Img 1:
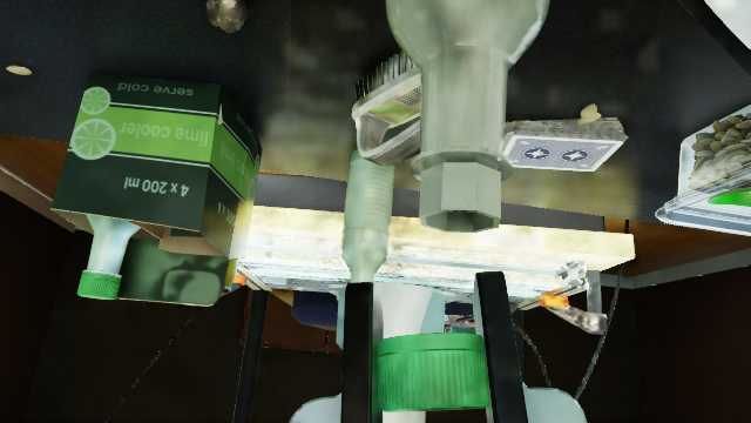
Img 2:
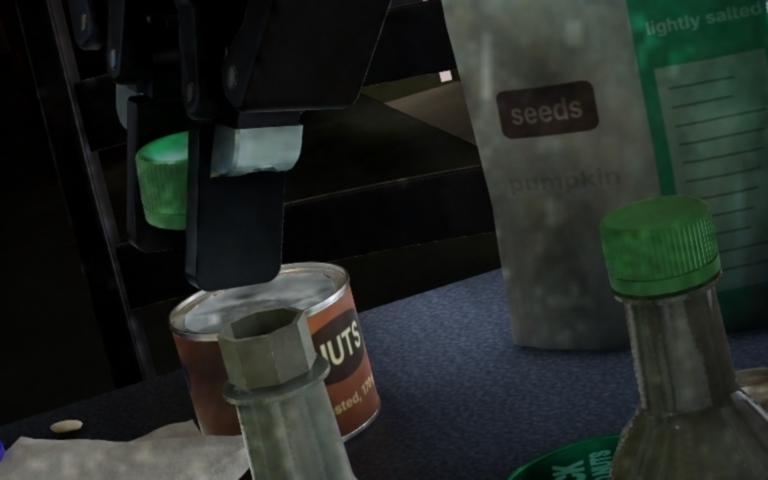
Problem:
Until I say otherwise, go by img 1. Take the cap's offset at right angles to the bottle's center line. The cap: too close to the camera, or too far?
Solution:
Too far
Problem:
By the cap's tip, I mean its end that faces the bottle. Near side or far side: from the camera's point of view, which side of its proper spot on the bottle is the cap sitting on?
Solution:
Far side
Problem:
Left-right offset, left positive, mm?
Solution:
6 mm
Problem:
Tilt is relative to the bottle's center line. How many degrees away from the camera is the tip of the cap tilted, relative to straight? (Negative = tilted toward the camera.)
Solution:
4°
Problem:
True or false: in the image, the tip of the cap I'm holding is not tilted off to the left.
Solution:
False
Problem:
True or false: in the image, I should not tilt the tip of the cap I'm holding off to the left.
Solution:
True
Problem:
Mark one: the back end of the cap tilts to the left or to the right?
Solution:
right
